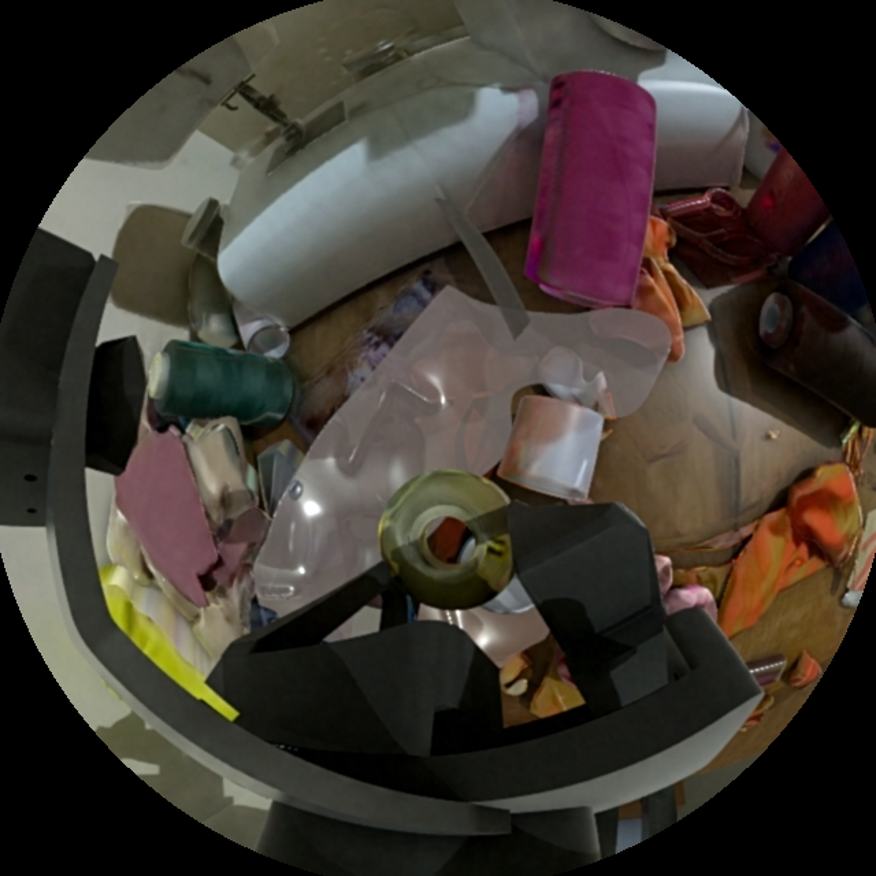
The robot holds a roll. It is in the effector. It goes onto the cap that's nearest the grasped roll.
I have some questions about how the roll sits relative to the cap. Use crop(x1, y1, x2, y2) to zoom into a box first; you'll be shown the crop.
crop(300, 430, 580, 710)
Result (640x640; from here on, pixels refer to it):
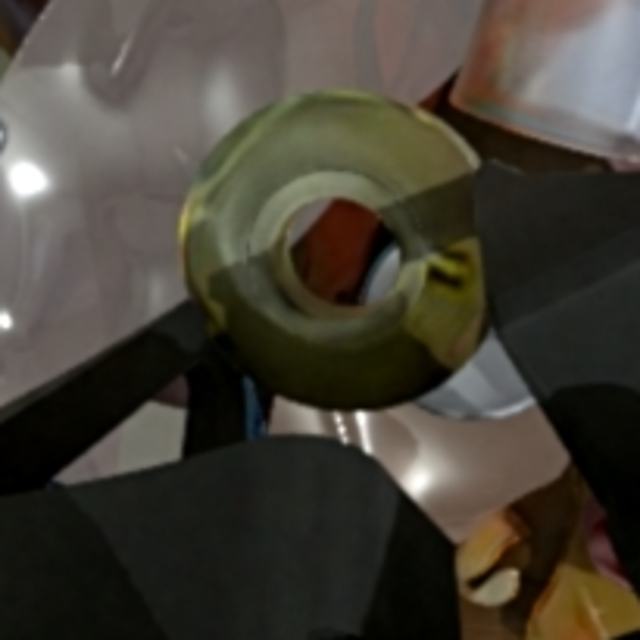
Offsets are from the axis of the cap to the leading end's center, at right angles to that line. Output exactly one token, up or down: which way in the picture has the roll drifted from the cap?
up
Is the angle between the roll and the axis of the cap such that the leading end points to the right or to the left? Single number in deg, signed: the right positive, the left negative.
-7
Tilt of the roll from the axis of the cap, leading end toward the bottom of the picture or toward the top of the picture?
Down
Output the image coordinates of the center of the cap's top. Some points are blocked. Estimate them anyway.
(465, 326)
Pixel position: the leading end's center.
(347, 248)
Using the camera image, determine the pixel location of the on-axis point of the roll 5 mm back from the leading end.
(340, 254)
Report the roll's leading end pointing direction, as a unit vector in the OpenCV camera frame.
[0.27, 0.10, 0.96]
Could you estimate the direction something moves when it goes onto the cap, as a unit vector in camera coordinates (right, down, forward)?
[0.38, 0.02, 0.93]
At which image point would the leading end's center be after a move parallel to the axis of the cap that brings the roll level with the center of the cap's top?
(366, 233)
